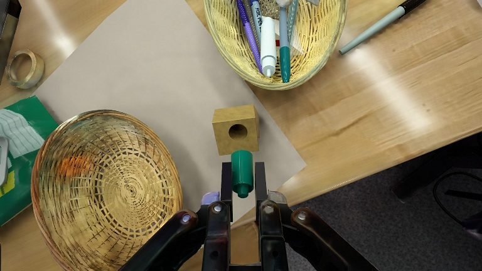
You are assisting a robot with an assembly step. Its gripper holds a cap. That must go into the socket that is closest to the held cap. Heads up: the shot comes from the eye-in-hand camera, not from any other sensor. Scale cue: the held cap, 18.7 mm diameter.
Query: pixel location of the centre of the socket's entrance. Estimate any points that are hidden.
(238, 132)
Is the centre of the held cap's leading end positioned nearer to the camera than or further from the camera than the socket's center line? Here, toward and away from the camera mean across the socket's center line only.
Nearer
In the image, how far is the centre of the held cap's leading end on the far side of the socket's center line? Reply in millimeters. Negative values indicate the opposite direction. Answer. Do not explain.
-4.0
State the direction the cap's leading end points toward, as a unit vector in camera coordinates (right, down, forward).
[-0.02, -0.73, 0.69]
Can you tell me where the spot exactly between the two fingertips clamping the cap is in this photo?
(242, 172)
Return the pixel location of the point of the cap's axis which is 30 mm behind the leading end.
(242, 188)
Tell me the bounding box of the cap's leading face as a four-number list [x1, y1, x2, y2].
[230, 149, 253, 163]
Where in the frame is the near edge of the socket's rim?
(237, 124)
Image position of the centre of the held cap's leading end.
(241, 157)
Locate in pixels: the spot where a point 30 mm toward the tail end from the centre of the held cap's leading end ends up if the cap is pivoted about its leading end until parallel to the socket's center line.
(242, 181)
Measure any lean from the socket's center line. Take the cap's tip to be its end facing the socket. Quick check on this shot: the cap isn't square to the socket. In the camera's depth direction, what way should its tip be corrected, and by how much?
Away from the camera, 17°
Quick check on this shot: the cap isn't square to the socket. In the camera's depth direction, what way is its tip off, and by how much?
Toward the camera, 17°
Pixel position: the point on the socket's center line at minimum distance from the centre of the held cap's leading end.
(238, 161)
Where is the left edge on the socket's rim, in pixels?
(228, 132)
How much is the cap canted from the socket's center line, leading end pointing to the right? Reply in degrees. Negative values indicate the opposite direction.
0
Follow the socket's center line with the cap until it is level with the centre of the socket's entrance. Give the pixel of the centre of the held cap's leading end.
(241, 128)
